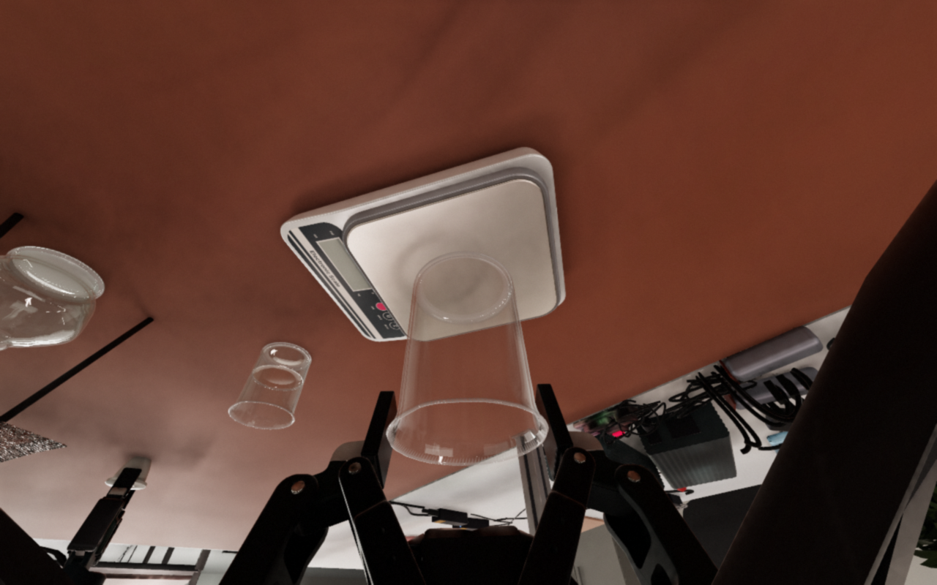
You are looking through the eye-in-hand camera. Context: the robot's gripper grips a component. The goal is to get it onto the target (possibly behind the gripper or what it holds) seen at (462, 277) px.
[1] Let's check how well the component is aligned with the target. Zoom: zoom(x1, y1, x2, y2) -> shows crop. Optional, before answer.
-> zoom(210, 0, 710, 500)
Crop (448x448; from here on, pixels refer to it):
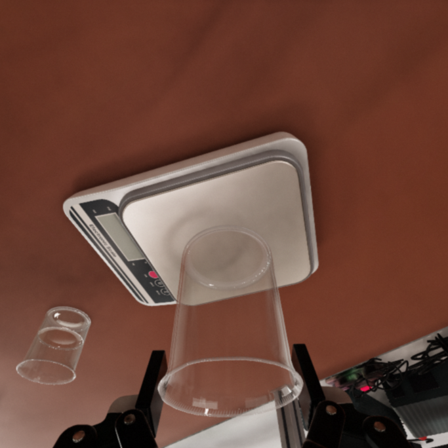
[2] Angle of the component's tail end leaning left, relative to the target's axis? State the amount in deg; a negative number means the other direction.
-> 1
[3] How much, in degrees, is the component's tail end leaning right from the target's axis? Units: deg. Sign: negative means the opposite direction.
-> -1
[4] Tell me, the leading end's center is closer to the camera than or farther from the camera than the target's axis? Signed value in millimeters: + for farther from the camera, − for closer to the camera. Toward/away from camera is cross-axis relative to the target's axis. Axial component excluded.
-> -16
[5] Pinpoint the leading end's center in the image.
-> (227, 258)
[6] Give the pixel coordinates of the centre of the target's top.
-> (226, 248)
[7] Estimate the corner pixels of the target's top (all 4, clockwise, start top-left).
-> (112, 206), (296, 153), (313, 279), (181, 308)
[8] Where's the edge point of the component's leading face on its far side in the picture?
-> (228, 286)
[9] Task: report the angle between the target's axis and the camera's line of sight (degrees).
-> 42 deg
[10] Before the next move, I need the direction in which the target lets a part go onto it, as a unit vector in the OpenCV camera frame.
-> [-0.05, -0.70, 0.72]
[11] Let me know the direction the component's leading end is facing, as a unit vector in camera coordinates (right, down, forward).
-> [-0.03, -0.71, 0.71]
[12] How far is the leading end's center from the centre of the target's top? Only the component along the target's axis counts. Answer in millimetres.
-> 30 mm
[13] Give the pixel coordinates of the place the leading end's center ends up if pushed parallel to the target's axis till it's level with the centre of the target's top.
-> (225, 233)
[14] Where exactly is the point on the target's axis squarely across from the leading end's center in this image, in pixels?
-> (227, 273)
